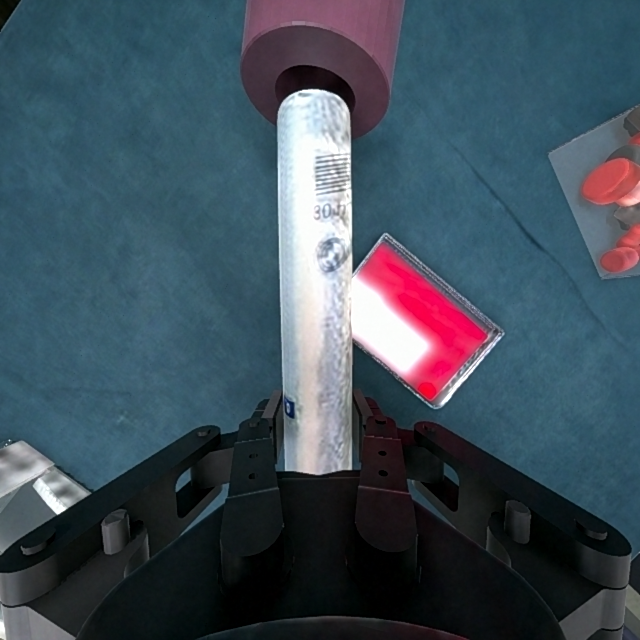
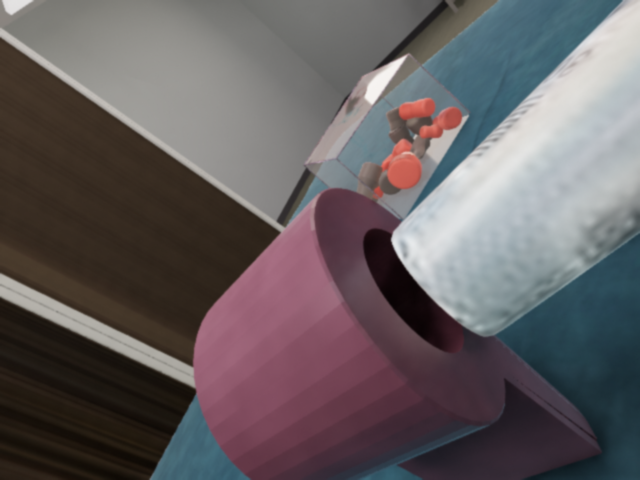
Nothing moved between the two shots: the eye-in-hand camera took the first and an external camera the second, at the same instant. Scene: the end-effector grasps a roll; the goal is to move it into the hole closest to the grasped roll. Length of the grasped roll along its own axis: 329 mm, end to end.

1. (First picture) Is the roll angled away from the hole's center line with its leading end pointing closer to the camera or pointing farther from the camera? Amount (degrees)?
farther, 1°
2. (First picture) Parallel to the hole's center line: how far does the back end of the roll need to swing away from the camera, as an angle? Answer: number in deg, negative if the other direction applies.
1
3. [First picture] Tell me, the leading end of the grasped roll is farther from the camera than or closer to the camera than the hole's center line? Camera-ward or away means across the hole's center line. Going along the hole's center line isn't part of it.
farther
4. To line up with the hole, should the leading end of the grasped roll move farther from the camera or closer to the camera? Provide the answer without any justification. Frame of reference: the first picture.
closer
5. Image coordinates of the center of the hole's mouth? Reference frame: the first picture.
[315, 100]
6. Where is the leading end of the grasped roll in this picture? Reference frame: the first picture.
[313, 114]
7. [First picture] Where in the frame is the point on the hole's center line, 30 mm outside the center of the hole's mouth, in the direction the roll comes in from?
[306, 166]
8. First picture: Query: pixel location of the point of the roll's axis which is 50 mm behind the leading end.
[315, 220]
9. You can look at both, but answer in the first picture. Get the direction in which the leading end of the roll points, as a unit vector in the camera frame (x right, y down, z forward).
[-0.01, -1.00, -0.10]
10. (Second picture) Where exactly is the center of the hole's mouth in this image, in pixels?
[414, 284]
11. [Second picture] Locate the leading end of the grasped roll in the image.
[436, 283]
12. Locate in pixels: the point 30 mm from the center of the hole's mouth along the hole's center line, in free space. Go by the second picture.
[517, 209]
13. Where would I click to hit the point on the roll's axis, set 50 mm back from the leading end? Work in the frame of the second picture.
[614, 128]
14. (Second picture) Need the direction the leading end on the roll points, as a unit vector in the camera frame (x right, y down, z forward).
[-0.64, 0.69, 0.34]
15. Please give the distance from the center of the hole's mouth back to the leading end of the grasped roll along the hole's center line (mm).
4.2 mm
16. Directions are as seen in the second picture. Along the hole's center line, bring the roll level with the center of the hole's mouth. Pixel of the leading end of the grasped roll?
[424, 292]
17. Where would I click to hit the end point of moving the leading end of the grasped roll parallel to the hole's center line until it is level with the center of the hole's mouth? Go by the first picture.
[314, 105]
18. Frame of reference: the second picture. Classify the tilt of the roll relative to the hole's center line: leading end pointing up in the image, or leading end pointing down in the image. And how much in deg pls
down, 6°
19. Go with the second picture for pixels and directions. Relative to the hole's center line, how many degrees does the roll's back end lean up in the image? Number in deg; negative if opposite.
6
